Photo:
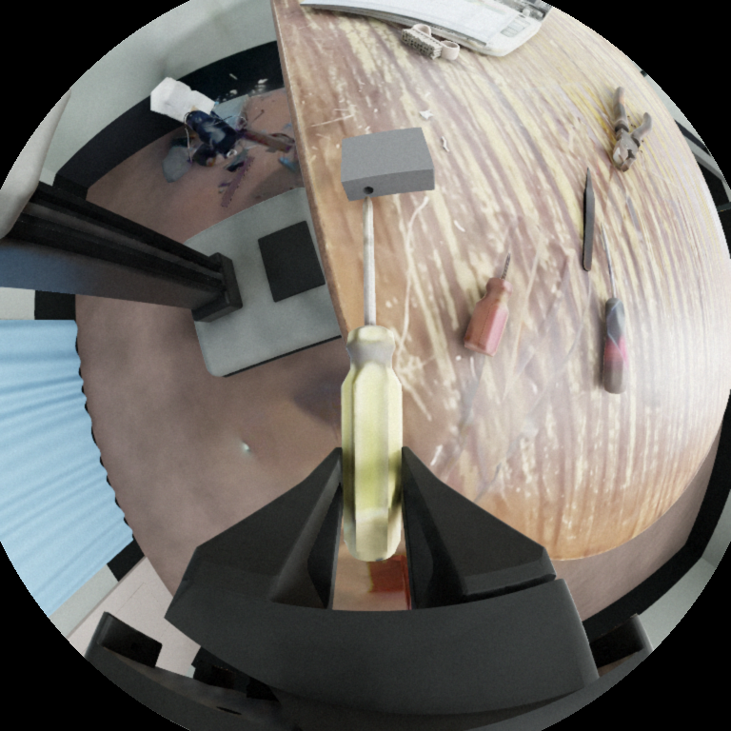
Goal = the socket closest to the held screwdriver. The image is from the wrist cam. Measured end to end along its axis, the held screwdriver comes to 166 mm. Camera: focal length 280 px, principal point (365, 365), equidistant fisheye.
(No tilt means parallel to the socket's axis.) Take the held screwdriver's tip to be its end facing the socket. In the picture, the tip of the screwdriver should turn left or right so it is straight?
left
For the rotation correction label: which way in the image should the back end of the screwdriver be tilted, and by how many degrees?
Right, 1.7°
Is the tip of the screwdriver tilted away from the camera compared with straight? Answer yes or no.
no
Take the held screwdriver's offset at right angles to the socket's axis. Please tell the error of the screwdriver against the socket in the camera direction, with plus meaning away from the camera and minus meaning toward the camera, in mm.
-2 mm
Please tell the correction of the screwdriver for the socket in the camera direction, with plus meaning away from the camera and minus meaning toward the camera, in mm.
+2 mm
